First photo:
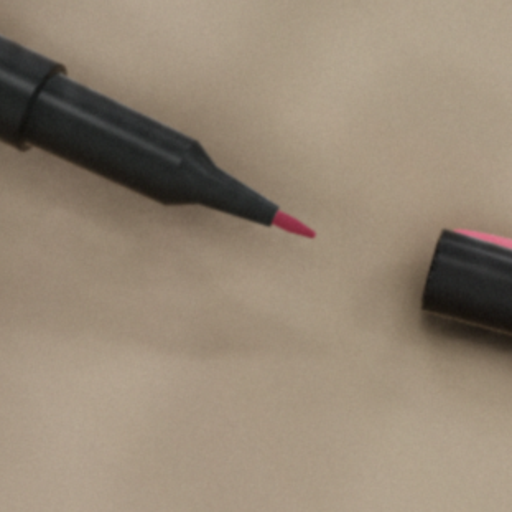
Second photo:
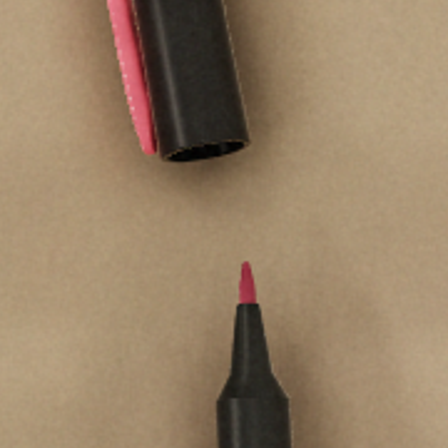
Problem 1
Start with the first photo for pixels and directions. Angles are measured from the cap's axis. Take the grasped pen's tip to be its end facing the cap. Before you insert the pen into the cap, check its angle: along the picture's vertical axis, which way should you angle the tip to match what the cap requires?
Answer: Up
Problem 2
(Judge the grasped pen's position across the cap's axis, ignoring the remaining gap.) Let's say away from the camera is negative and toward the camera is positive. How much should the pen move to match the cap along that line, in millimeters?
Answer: -3.8 mm
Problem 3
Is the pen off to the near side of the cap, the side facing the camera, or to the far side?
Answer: near
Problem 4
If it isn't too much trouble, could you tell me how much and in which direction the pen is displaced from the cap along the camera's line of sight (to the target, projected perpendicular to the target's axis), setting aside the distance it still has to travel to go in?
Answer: 3.8 mm toward the camera
